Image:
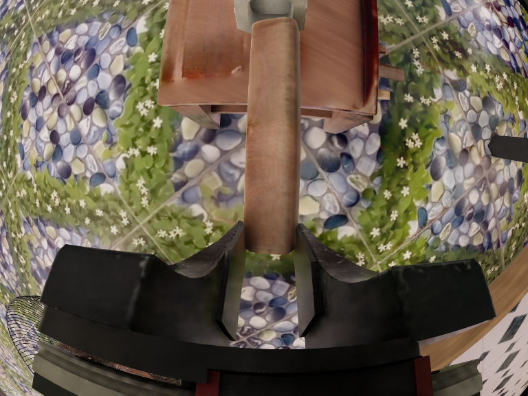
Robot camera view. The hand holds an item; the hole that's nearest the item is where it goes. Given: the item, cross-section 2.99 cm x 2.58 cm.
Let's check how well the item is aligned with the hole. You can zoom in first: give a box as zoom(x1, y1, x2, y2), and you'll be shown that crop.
zoom(190, 0, 420, 230)
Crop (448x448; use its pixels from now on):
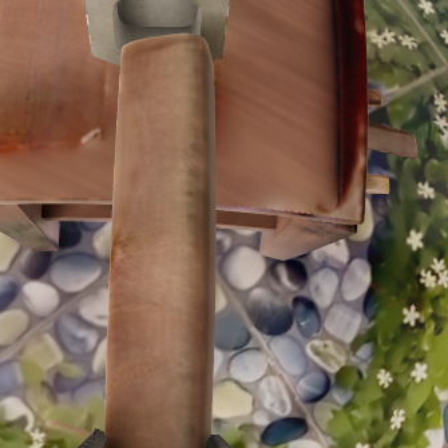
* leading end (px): (169, 52)
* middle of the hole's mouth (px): (157, 27)
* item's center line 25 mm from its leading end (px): (167, 108)
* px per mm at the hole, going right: 2.8
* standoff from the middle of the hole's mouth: 0.84 cm
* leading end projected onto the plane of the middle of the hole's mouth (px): (168, 39)
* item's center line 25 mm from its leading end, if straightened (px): (169, 97)

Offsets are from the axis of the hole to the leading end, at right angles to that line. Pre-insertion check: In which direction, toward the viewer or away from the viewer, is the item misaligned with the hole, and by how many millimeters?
Away from the viewer, 6.1 mm

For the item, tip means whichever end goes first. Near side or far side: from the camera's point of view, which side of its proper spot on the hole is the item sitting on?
Far side

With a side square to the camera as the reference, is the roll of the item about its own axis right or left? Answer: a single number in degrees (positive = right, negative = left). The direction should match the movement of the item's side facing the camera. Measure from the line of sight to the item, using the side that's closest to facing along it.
-14

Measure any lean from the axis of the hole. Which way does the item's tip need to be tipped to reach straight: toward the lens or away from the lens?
Away from the lens, by 13°.

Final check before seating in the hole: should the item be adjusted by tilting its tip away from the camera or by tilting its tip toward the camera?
It should be adjusted by tilting its tip 13° away from the camera.

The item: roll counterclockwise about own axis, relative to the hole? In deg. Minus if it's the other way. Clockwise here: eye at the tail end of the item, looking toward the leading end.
15

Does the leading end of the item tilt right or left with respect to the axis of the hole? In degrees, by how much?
1° right
